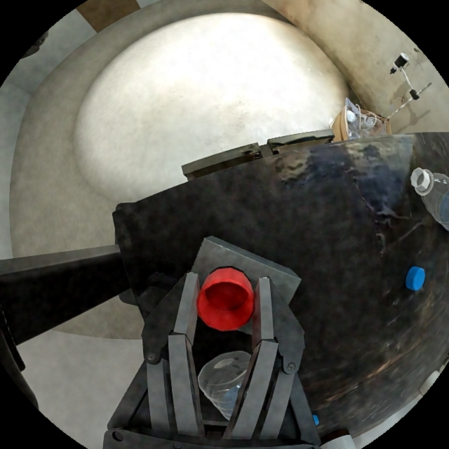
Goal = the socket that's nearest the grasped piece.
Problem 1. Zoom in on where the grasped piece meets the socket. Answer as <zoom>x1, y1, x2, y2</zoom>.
<zoom>180, 230, 280, 330</zoom>
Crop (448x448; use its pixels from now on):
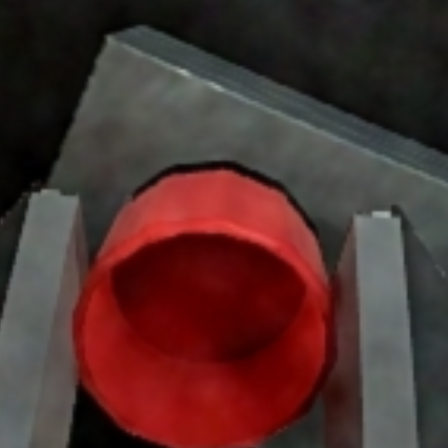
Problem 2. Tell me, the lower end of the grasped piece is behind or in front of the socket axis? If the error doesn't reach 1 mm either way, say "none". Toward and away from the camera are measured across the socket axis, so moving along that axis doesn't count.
none
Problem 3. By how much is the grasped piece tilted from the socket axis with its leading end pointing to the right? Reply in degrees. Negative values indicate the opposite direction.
-4
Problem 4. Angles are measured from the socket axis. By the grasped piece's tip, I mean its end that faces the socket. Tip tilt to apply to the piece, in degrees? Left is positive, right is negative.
-4°
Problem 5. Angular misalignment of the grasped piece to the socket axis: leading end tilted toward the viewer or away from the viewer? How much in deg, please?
away, 2 degrees
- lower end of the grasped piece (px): (210, 272)
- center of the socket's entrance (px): (212, 265)
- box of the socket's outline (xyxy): [103, 160, 322, 362]
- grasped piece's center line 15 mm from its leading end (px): (207, 306)
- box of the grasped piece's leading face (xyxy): [102, 169, 317, 366]
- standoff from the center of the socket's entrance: 3.1 mm
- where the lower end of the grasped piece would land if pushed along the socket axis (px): (212, 266)
